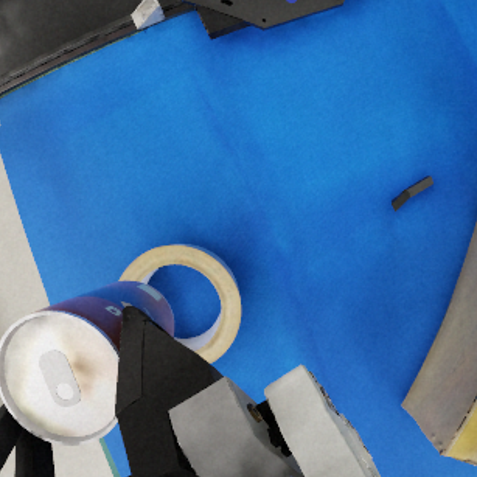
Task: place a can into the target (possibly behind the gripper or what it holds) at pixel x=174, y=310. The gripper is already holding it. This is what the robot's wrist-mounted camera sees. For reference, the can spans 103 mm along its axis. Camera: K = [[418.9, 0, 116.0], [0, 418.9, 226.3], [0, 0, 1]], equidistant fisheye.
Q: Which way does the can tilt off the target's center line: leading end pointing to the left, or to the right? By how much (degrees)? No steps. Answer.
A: right, 1°
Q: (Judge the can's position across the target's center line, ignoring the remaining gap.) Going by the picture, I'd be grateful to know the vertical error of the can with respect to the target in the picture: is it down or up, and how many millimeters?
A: Up, 13 mm
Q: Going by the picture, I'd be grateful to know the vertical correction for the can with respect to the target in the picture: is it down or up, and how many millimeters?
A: Down, 13 mm
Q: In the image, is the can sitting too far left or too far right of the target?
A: Left
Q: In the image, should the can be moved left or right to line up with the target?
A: Right
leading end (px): (131, 323)
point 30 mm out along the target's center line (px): (168, 318)
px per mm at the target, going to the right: 1.2
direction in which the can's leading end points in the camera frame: [0.29, 0.02, 0.96]
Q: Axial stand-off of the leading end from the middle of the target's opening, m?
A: Hard to tell from nearly end-on: about 0.079 to 0.115 m. A look from the side would help.
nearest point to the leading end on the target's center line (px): (148, 345)
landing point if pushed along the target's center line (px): (162, 295)
